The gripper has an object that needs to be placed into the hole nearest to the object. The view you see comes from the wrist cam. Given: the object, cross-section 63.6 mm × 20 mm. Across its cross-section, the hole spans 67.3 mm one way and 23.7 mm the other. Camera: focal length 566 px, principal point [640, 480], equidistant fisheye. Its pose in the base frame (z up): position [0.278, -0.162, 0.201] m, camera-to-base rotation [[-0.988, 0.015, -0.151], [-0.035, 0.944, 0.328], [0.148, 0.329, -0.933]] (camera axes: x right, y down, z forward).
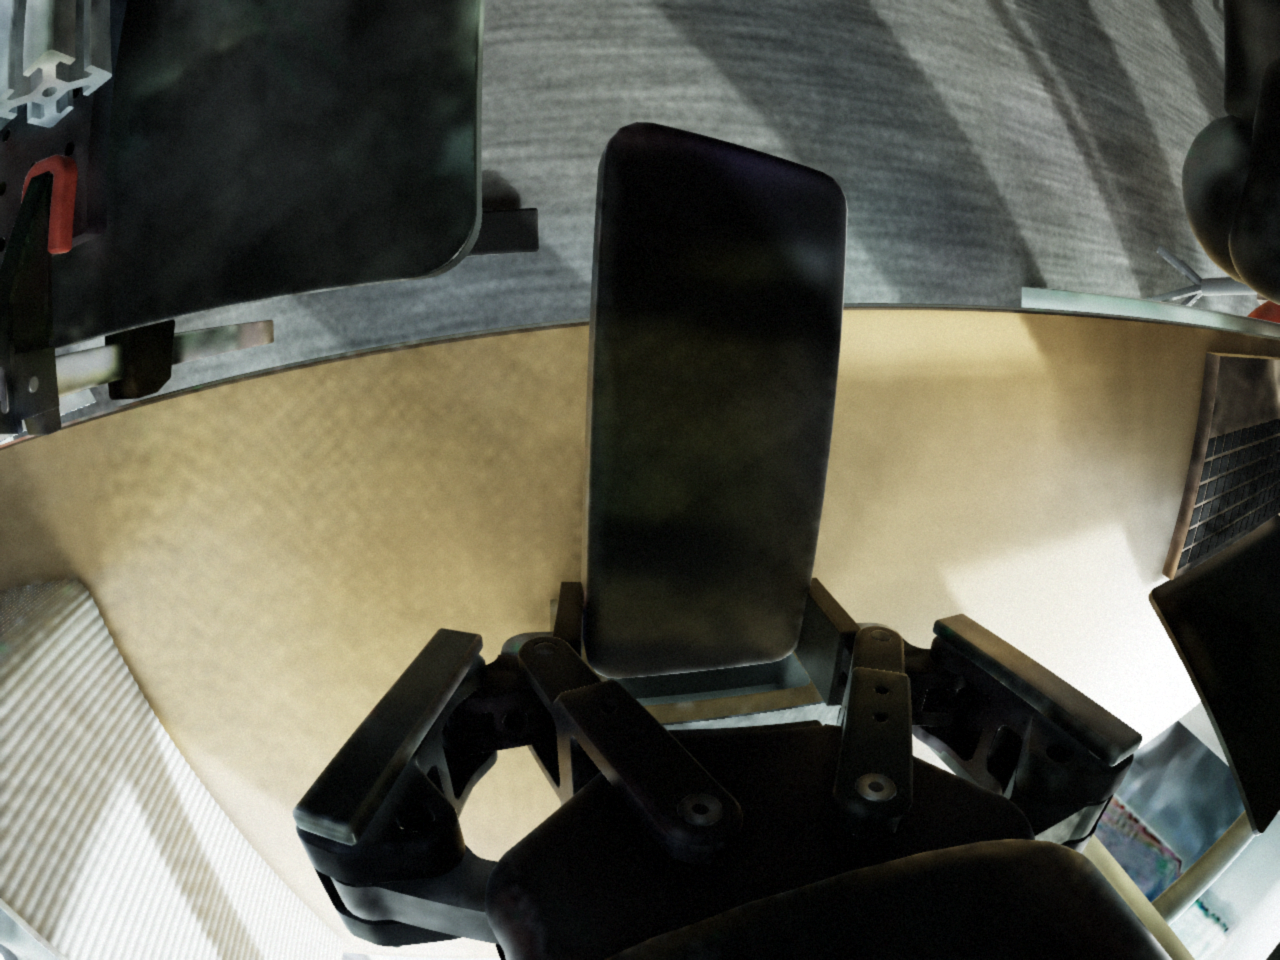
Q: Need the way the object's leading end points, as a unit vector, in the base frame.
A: [0.00, 1.00, 0.00]
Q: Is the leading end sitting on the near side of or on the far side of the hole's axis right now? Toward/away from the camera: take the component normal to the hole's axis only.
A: near side
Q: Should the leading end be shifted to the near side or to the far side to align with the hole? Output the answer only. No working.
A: far side
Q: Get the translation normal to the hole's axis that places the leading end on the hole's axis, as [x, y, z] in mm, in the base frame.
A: [-10.3, -0.2, -10.6]
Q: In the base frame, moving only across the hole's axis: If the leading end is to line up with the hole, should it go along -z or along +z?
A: -z
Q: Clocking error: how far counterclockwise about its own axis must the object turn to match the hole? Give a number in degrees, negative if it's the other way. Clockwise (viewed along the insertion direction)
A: -1
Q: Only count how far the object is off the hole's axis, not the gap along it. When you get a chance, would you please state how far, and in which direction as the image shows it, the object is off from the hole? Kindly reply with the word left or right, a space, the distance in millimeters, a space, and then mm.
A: left 6.9 mm
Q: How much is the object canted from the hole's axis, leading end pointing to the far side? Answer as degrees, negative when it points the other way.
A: 0
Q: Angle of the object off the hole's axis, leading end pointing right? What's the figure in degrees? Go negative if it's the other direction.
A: -1
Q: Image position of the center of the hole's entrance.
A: [708, 675]
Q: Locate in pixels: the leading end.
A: [688, 655]
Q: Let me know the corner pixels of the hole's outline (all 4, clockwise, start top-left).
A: [604, 662], [788, 644], [813, 684], [611, 708]
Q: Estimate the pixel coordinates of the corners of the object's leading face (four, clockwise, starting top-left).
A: [594, 644], [762, 631], [783, 665], [601, 682]
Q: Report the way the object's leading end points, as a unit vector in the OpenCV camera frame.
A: [-0.04, 0.94, 0.33]
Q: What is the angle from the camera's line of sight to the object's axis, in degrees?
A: 53
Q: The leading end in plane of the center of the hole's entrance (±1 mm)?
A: no
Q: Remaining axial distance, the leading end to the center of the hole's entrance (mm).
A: 17.7 mm
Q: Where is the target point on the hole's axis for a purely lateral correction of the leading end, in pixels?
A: [712, 633]
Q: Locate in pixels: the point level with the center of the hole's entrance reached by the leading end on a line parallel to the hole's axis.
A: [685, 699]
